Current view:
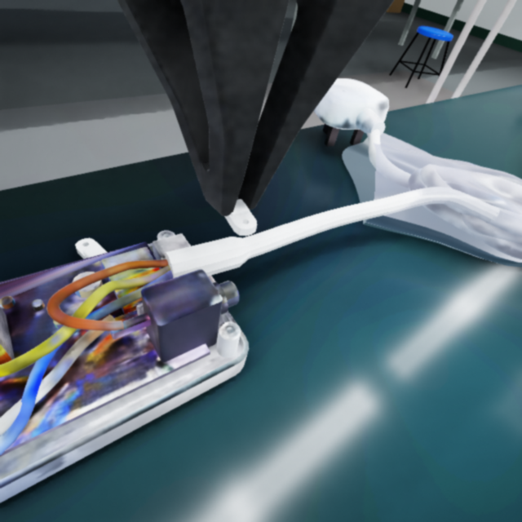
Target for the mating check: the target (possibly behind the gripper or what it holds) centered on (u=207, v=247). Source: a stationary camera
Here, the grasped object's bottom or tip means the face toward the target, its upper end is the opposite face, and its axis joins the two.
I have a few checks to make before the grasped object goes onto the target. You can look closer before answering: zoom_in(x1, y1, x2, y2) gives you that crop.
zoom_in(100, 120, 300, 320)
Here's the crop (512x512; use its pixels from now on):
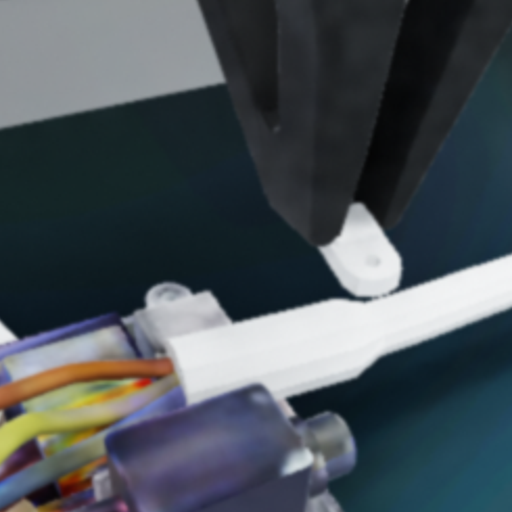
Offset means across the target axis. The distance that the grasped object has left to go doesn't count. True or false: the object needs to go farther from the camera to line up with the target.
False
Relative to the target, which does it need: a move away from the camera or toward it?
toward
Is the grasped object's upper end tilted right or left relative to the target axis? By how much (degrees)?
Right, 1 degree
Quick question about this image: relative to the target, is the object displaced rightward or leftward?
It's displaced rightward.
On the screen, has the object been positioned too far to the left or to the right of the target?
It has been positioned too far to the right.
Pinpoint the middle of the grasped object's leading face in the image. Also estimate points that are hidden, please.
x=346, y=244
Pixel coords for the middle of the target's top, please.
x=273, y=327
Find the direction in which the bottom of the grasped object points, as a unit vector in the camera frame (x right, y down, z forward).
[-0.17, 0.68, 0.72]
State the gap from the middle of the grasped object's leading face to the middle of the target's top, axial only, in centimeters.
1.0 cm
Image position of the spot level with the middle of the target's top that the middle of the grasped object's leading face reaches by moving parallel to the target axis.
x=338, y=300
